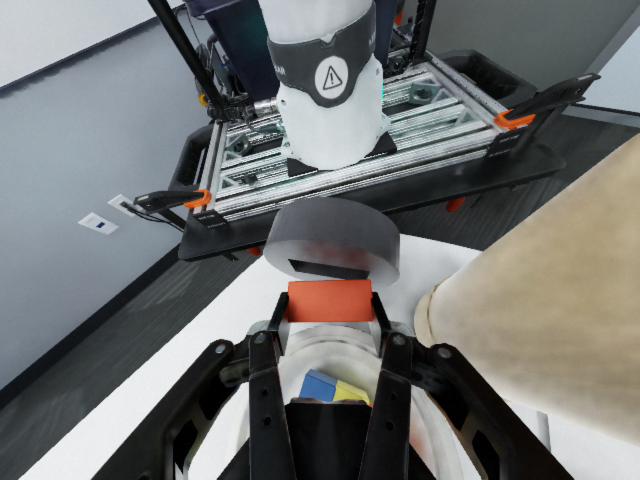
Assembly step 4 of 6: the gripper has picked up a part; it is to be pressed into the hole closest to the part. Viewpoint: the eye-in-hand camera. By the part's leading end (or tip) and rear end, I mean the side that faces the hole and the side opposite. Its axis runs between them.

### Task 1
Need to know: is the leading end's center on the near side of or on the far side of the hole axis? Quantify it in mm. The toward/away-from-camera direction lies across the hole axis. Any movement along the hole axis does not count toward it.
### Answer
Can't tell exactly from this view: probably between 11 mm to the near side and 1 mm to the far side. I'd look again from closer, or from another side.
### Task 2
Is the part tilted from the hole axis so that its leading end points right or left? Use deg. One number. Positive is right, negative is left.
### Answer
-12
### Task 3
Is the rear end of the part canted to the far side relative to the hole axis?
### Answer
yes
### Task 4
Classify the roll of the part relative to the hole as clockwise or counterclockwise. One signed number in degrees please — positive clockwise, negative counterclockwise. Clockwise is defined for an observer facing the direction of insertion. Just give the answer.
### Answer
1
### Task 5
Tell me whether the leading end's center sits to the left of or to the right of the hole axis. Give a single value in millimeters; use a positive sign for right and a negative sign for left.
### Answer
2
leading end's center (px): (329, 282)
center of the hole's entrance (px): (328, 271)
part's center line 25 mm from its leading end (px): (330, 316)
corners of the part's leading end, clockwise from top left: (288, 281), (370, 278), (365, 283), (295, 284)
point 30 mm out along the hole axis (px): (321, 309)
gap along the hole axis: 9 mm
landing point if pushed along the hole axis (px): (331, 271)
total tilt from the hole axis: 15°
